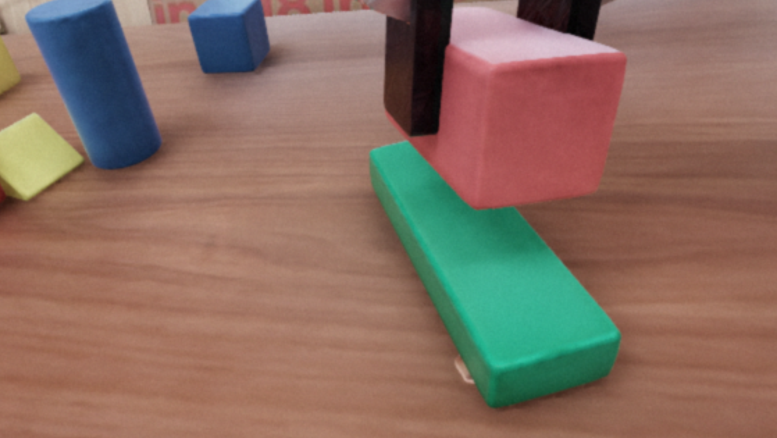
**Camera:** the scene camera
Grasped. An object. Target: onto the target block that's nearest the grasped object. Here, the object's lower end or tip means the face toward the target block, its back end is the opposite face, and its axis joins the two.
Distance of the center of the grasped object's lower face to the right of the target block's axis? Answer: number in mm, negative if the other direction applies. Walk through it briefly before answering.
Lower end at (473, 150), target block at (466, 218)
Gap along the axis ≈ 17.6 mm
Pushed straight on, it lands at (471, 206)
Its miss has a component of 5.1 px to the right
Scale that way ≈ 3.86 px/mm
Offset = 5.1 / 3.86 = 1.3 mm
Answer: 1.3

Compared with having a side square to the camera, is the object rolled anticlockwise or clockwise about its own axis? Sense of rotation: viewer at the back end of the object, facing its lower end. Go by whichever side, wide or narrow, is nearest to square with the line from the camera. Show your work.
Across its lower end, its midline runs from (419, 156) to (525, 144)
Square to the camera, that would run from (415, 146) to (533, 154)
So it's rolled about 27° anticlockwise
Answer: anticlockwise

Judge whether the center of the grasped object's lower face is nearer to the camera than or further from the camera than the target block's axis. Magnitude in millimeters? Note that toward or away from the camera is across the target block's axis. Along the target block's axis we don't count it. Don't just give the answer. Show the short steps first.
Lower end at (473, 150), target block at (466, 218)
Gap along the axis ≈ 17.6 mm
Pushed straight on, it lands at (471, 206)
Its miss has a component of 12.8 px further from the camera
Scale that way ≈ 2.31 px/mm
Offset = 12.8 / 2.31 = 5.5 mm
Answer: 5.5 mm further

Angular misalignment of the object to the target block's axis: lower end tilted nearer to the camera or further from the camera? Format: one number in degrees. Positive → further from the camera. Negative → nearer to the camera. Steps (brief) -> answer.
If it were straight, the object would be seen about 58° from end-on
It's seen about 68° from end-on
Its back end leans 68 - 58 = 10° further from the camera, so its lower end points nearer to the camera
Answer: -10

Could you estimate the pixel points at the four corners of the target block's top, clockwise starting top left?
(366, 148), (450, 129), (629, 334), (493, 372)

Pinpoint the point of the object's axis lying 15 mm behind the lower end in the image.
(479, 91)

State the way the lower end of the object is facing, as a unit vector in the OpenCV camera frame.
[0.03, 0.88, 0.47]

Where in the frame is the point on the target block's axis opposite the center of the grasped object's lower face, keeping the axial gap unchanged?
(467, 162)
